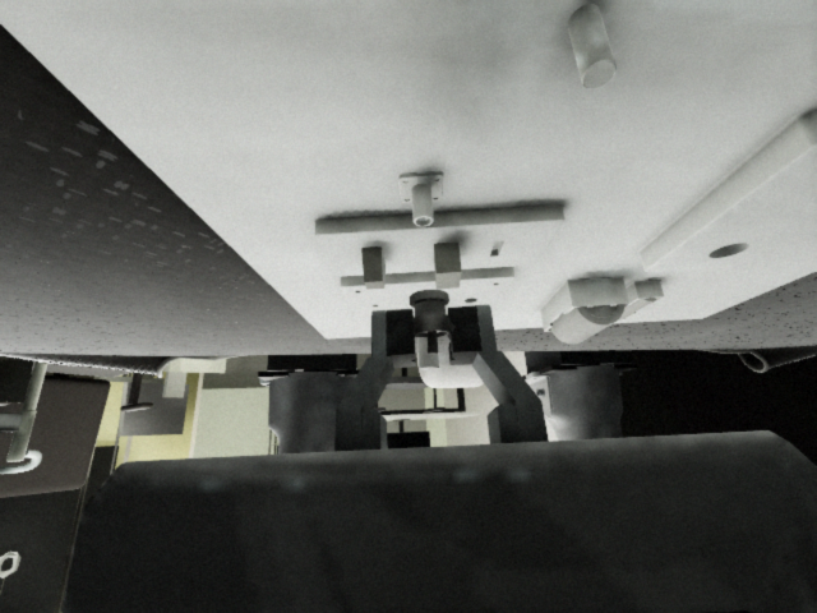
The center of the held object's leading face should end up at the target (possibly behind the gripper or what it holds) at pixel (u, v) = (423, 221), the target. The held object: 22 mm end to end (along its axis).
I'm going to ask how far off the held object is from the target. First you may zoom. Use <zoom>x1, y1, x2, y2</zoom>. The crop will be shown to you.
<zoom>310, 190, 510, 390</zoom>
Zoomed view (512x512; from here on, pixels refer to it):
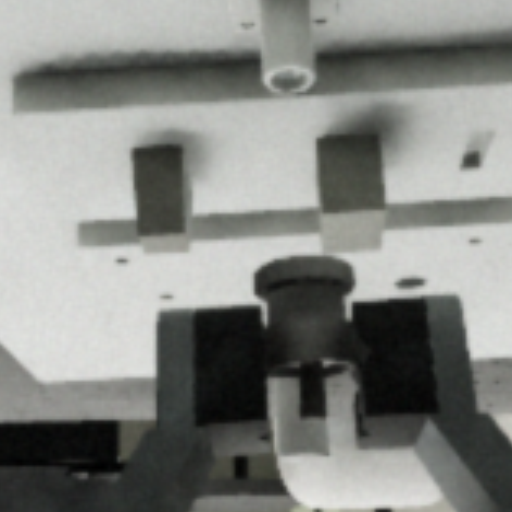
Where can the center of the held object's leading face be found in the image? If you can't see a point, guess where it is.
(303, 270)
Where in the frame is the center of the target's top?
(289, 80)
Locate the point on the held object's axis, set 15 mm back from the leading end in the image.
(310, 371)
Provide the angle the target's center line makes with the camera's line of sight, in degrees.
58.6
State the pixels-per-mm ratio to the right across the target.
6.3
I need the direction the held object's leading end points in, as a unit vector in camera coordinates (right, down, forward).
[-0.05, -0.96, 0.29]
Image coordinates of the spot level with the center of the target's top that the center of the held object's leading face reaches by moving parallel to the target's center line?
(290, 79)
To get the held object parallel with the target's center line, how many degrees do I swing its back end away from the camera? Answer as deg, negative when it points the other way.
-2.0
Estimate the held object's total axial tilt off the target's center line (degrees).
2.0
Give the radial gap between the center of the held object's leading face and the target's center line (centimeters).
0.03
